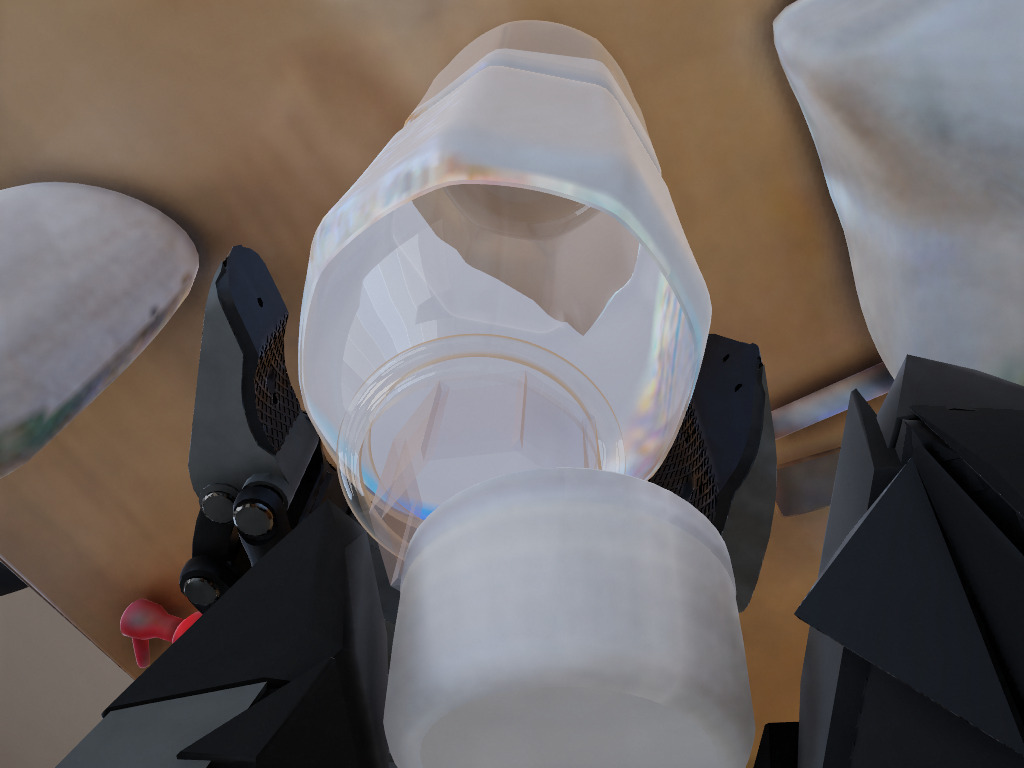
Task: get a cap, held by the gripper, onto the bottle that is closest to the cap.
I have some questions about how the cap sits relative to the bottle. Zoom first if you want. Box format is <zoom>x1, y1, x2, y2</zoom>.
<zoom>280, 168, 880, 768</zoom>
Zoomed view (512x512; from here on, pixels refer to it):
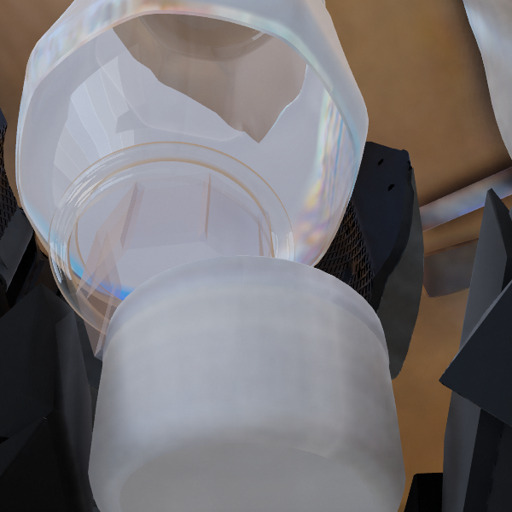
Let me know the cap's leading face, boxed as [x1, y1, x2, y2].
[106, 253, 384, 423]
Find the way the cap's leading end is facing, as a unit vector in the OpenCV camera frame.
[0.04, -0.65, 0.76]
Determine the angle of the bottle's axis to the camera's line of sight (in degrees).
39.0
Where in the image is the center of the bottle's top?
(180, 317)
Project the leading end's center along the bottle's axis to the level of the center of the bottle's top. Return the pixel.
(243, 315)
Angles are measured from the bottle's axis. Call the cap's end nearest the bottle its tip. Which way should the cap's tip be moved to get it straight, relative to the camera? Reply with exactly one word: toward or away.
away
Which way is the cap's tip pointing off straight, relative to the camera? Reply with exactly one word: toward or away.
toward
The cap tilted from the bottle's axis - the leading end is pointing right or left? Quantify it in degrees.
0.8° left
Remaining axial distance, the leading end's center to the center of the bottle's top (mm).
6 mm
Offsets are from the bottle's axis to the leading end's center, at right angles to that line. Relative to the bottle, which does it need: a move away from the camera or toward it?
away
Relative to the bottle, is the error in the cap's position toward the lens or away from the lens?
Toward the lens
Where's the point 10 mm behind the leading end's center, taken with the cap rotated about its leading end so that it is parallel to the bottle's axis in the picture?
(244, 419)
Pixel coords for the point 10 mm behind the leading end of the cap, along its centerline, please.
(244, 433)
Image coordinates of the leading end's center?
(244, 349)
